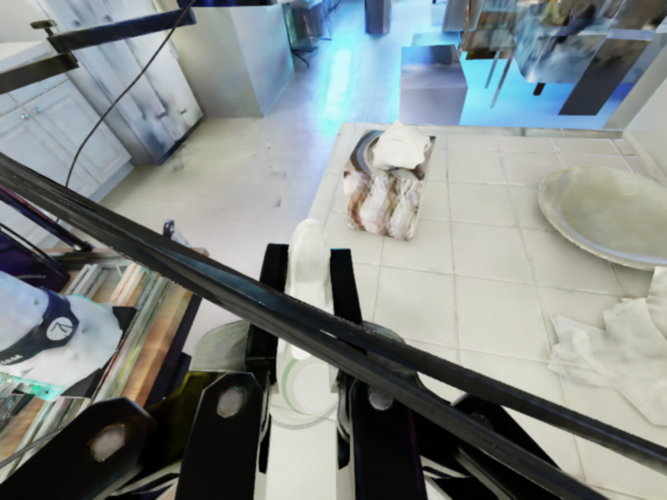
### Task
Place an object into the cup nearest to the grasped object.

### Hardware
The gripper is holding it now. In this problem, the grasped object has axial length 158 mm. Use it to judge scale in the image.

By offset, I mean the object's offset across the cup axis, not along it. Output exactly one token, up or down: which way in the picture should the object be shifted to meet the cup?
up
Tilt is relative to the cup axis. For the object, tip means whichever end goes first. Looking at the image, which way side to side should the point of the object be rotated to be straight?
Right
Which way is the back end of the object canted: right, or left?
It's canted right.
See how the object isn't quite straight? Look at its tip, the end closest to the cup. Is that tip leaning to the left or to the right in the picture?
Left
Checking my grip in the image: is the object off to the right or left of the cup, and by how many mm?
Right, 10.6 mm
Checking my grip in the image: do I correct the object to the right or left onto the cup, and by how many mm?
Left, 10.6 mm
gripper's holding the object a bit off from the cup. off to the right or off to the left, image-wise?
to the right
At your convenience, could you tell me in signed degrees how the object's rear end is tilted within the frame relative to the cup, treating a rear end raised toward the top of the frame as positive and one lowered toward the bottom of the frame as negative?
-2°
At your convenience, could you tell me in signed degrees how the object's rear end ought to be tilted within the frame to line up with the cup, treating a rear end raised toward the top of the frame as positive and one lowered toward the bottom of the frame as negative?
+2°
